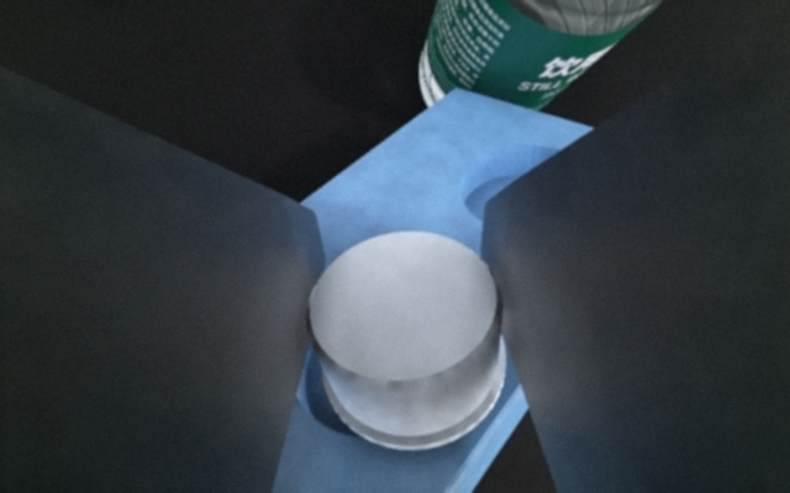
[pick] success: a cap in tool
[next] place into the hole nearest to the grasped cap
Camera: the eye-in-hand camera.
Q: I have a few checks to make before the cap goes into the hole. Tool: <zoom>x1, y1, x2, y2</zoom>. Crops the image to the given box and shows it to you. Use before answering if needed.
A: <zoom>220, 83, 630, 493</zoom>
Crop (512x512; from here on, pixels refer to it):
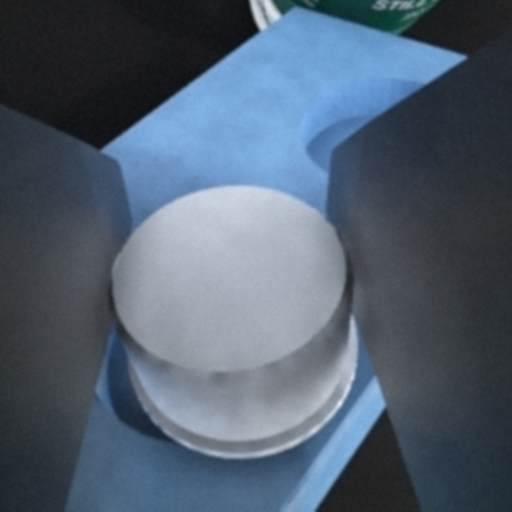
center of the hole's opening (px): (195, 326)
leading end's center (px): (240, 340)
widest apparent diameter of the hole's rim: 225 px
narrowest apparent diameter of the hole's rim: 198 px
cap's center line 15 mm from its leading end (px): (229, 276)
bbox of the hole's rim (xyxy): [87, 238, 307, 442]
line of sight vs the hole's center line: 29.8°
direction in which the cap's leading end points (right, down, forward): [0.13, 0.71, 0.69]
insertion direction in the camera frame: [0.13, 0.66, 0.74]
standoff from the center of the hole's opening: 4 mm
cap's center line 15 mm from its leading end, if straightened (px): (228, 283)
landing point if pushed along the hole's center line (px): (243, 351)
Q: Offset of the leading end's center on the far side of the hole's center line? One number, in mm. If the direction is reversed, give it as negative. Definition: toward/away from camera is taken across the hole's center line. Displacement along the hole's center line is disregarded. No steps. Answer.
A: -6
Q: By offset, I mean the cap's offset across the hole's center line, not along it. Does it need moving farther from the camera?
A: Yes.
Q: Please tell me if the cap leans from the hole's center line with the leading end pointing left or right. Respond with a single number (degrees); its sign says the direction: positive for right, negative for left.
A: -1.3
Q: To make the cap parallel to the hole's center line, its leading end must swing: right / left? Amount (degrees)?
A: right, 1.3°
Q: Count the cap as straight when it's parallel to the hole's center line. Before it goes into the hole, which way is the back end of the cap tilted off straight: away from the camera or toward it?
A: The back end is tilted 4.0° away from the camera.
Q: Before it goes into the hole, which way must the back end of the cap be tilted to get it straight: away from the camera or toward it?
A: The back end must be tilted 4.0° toward the camera.
